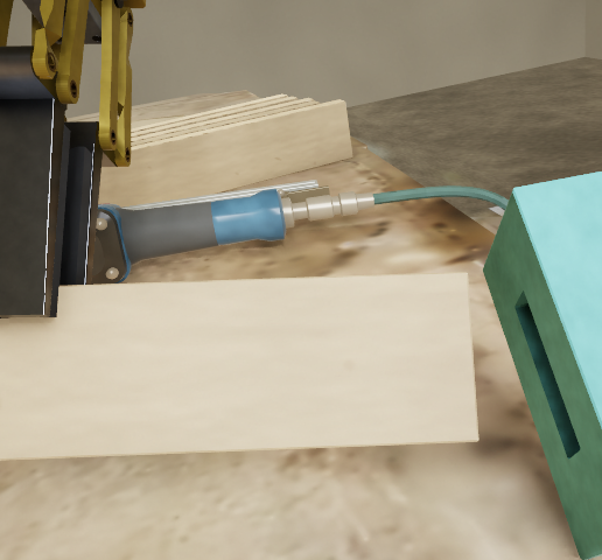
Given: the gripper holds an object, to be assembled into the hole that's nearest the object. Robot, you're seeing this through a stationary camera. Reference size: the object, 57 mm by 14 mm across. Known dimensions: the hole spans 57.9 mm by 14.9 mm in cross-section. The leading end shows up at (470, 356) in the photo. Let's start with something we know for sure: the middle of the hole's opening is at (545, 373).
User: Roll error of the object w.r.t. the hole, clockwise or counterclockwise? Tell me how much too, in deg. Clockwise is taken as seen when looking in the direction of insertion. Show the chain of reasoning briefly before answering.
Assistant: Across its leading end, its midline runs from (465, 275) to (476, 441)
Matched to the hole, that would run from (462, 281) to (478, 439)
So it's rolled about 13° clockwise
Final answer: 13 deg clockwise

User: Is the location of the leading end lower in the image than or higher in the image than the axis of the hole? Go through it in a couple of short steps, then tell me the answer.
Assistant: Leading end at (470, 356), hole at (545, 373)
Gap along the axis ≈ 24.4 mm
Pushed straight in, it lands at (537, 342)
Its miss has a component of 31.9 px up in the image
Scale that way ≈ 2.92 px/mm
Offset = 31.9 / 2.92 = 10.9 mm
Final answer: higher

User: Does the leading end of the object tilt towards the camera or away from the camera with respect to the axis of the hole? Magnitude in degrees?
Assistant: 5 deg towards

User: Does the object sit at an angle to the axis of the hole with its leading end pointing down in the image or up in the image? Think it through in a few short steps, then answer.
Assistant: Leading end at (470, 356)
50 mm back along its center line: (324, 362)
If it were straight, that would be at (327, 388)
The difference has a component of 26.5 px up in the image
At about 2.98 px/mm, that's 26.5 / 2.98 = 8.9 mm
Its tail end leans asin(8.9 / 50) = 10° that way, so its leading end points down in the image
Final answer: down
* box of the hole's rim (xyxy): [514, 289, 580, 459]
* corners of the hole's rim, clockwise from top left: (523, 289), (580, 449), (568, 459), (514, 306)
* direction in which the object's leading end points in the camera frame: [1.00, -0.03, 0.02]
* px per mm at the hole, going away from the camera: 1.0
